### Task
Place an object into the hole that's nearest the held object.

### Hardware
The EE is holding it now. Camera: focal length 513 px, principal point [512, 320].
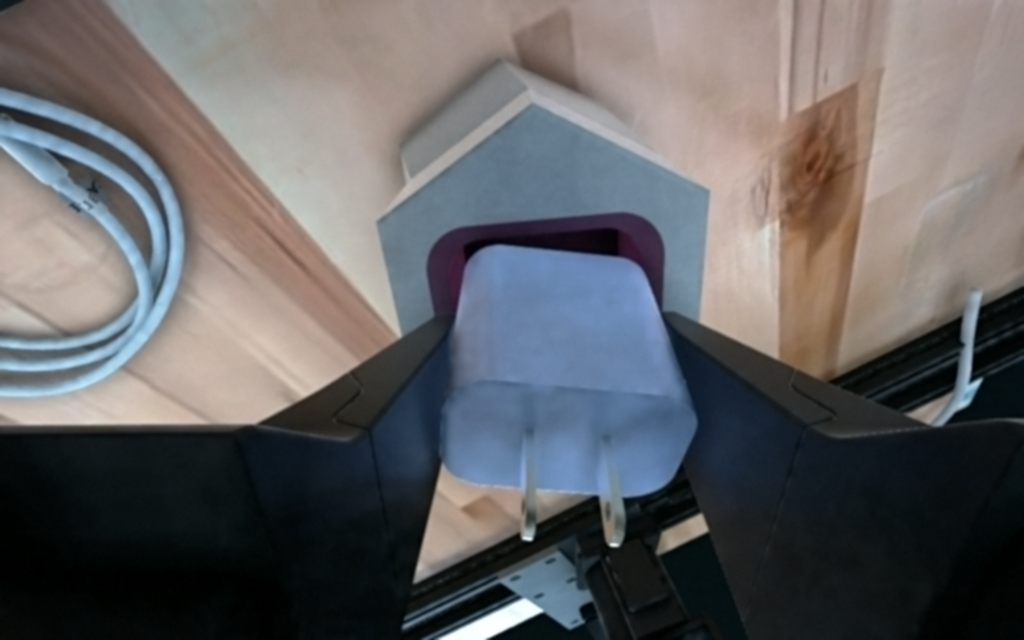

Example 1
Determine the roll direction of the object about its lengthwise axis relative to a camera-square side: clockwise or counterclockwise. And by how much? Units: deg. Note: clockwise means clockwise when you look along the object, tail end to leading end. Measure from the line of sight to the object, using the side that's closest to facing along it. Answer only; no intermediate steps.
Clockwise, 13 deg

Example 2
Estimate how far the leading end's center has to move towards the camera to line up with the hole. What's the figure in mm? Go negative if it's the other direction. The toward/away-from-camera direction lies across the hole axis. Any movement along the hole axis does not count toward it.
-0.1

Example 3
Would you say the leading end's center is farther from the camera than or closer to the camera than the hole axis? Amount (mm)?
Closer, 0.1 mm

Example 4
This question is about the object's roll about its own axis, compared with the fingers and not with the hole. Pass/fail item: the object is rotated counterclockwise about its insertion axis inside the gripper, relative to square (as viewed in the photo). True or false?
False

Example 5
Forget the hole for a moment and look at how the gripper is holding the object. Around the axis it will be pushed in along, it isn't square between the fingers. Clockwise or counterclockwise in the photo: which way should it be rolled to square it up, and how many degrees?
counterclockwise, 7 degrees

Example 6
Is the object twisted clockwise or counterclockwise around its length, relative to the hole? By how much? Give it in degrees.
Clockwise, 12 deg

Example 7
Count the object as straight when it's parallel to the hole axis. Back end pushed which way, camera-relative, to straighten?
Toward the camera.

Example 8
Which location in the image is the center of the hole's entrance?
[546, 294]

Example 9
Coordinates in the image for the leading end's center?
[552, 300]

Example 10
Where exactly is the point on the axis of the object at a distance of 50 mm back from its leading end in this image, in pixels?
[568, 481]

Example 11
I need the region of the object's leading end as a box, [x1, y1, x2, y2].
[462, 244, 646, 348]

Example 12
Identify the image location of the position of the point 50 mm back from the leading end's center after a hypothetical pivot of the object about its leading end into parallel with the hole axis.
[572, 445]

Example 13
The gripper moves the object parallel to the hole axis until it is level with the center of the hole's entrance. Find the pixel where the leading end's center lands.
[551, 293]
